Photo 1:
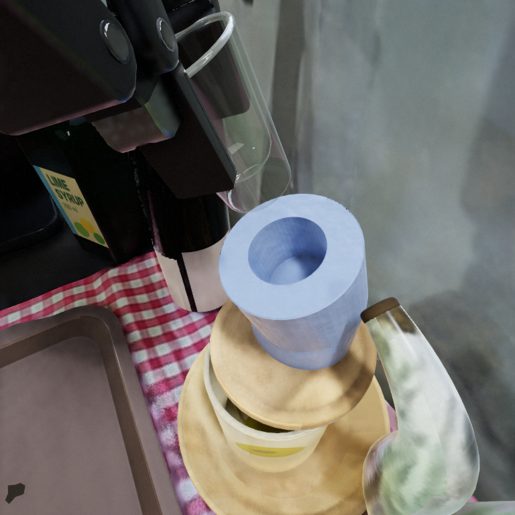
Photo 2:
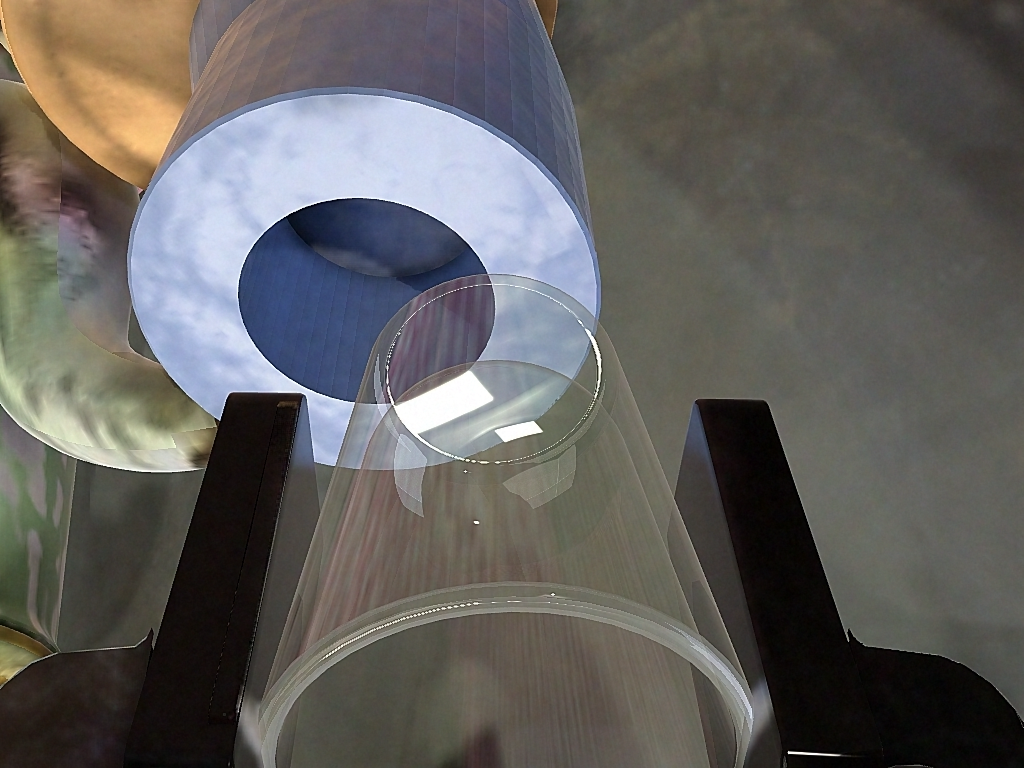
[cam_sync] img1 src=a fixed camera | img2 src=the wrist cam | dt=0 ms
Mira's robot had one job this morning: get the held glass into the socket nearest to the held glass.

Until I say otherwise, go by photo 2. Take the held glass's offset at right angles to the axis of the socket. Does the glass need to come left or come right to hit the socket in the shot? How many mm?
Left, 16.9 mm
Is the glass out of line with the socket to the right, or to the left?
right
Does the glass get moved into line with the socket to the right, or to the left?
left
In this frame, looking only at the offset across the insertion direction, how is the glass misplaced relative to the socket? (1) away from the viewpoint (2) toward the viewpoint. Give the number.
2
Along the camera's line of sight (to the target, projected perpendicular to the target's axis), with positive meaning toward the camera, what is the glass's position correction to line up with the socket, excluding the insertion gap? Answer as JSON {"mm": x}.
{"mm": -8.0}
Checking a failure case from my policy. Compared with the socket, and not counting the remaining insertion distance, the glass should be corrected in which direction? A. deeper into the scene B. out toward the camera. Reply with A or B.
A
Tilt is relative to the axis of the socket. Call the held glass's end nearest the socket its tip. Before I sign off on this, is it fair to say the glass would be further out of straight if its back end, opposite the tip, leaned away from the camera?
No
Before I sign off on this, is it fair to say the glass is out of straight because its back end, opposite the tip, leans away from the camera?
No
